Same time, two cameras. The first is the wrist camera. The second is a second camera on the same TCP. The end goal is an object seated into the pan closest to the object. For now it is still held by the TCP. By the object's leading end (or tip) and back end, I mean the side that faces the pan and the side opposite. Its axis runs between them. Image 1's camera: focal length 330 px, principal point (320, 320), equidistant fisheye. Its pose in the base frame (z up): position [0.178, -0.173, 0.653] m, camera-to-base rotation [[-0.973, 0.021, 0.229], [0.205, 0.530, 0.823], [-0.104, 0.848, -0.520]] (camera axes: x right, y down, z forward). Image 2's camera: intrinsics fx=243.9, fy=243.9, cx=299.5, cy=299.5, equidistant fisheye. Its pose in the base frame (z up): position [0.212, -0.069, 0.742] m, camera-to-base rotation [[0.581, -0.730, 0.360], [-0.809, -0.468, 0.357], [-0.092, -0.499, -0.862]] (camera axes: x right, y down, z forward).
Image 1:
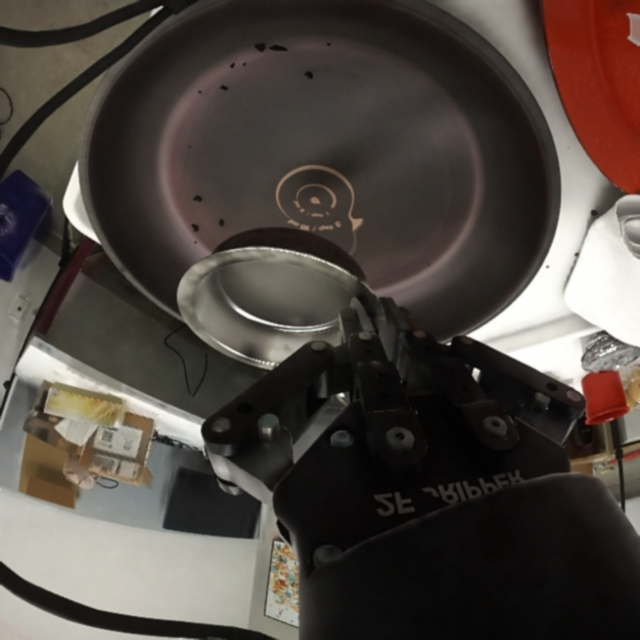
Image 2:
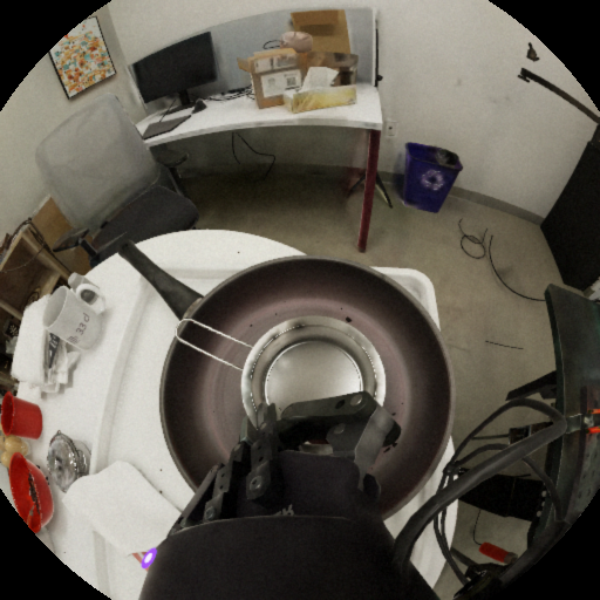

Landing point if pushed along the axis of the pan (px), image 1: (296, 239)
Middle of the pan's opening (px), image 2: (300, 385)
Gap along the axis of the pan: 35.1 mm
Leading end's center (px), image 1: (286, 286)
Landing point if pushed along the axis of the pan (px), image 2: (315, 393)

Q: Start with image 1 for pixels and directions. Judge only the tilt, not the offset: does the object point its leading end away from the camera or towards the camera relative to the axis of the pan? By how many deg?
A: 3 deg away

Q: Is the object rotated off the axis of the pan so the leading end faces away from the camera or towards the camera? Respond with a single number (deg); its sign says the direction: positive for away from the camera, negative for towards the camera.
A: 3
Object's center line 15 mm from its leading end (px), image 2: (313, 385)

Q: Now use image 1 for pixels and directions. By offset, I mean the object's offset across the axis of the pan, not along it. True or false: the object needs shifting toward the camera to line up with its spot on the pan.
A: False
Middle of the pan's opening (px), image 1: (304, 256)
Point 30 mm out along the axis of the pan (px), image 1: (297, 295)
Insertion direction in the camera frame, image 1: [0.10, -0.85, 0.52]
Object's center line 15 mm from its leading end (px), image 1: (281, 309)
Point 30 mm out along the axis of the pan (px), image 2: (297, 379)
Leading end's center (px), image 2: (313, 387)
